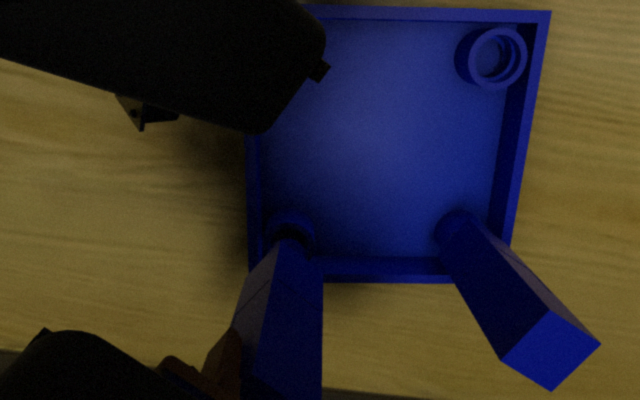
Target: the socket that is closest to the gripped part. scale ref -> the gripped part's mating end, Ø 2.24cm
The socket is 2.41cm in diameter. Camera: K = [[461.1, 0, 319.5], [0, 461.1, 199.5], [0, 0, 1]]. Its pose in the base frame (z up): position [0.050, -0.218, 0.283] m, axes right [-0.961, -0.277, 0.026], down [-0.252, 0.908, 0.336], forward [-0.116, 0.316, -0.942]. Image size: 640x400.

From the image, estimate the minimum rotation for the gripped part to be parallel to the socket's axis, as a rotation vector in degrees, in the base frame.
[2, -2, 0]
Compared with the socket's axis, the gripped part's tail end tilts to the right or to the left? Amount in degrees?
left, 2°
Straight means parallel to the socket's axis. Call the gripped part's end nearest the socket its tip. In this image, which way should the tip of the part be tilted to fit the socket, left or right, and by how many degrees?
Left, 2 degrees
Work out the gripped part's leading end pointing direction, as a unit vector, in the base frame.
[-0.03, -0.03, -1.00]
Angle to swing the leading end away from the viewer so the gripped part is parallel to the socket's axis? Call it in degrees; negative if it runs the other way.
+1
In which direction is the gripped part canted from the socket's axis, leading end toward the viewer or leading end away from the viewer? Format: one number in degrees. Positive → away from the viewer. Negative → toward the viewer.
-1
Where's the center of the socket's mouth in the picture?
(288, 246)
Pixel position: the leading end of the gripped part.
(288, 253)
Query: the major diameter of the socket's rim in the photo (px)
41 px
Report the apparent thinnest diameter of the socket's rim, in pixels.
36 px
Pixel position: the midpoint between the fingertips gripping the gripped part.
(264, 370)
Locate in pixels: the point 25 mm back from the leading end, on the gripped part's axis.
(284, 275)
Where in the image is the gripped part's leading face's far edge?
(286, 269)
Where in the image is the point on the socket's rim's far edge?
(286, 265)
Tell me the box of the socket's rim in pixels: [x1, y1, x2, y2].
[268, 228, 308, 265]
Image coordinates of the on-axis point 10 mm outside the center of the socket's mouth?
(287, 254)
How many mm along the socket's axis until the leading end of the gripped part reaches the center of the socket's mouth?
10.0 mm
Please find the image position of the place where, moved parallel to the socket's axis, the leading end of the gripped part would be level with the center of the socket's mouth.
(288, 246)
